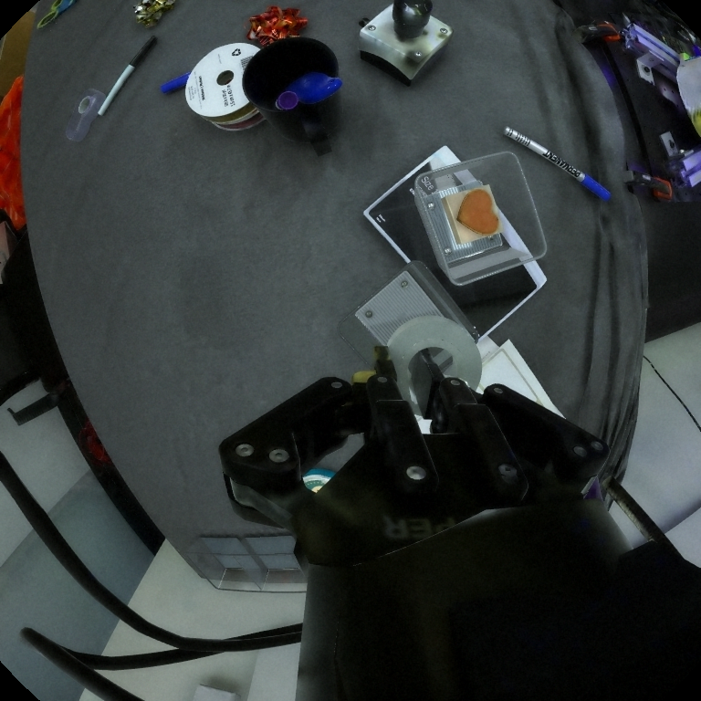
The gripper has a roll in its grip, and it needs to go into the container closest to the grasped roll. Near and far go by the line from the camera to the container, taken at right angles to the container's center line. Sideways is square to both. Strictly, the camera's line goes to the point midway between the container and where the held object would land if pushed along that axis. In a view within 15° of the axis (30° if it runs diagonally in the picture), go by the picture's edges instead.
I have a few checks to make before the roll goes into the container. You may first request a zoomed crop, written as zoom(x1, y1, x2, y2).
zoom(270, 120, 560, 410)
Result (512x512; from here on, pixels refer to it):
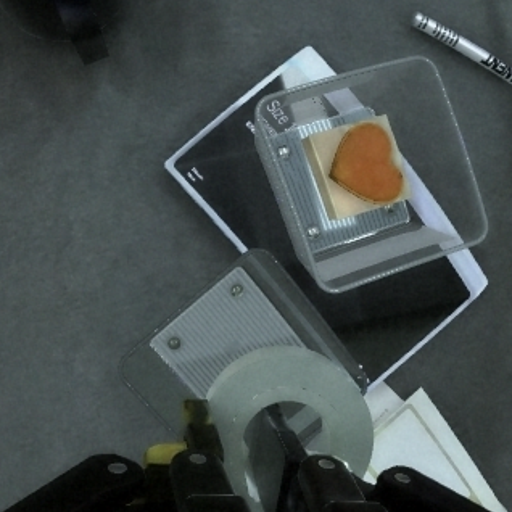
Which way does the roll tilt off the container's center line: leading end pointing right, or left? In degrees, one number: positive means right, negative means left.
4
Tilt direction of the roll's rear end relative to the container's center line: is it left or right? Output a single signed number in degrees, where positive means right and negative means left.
-4
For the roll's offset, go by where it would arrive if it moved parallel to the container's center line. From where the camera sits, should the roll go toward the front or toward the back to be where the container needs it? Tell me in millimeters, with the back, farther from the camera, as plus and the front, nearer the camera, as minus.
+12.0 mm
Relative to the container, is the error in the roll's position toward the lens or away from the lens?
Toward the lens
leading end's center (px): [281, 426]
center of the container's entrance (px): [247, 378]
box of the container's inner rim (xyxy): [115, 245, 370, 496]
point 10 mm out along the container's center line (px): [249, 383]
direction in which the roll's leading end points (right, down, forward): [0.15, -0.27, 0.95]
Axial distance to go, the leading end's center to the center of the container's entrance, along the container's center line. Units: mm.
Can't tell exactly at this size: probably 85 to 115 mm. A closer look would settle it.
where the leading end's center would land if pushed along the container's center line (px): [242, 354]
